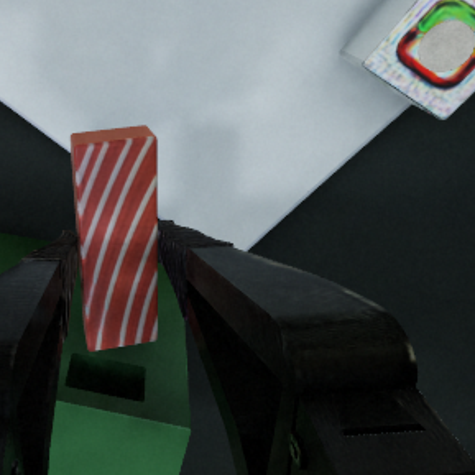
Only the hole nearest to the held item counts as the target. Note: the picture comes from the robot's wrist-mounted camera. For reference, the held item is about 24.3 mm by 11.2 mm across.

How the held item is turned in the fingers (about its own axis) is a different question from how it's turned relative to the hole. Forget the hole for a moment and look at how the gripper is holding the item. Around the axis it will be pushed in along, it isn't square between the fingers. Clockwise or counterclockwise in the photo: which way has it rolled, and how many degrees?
counterclockwise, 8 degrees
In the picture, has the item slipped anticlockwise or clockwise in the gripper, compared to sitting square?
anticlockwise
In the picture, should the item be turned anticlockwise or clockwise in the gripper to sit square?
clockwise
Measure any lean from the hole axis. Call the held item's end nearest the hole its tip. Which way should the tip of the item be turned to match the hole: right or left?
Left
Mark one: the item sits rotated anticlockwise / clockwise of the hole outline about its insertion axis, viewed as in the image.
anticlockwise
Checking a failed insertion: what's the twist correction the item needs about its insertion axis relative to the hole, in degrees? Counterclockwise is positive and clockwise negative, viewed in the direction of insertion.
-17°
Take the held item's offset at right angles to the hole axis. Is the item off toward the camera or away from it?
away
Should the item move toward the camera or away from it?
toward
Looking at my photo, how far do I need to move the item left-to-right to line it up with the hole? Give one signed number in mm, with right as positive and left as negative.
-2.3 mm
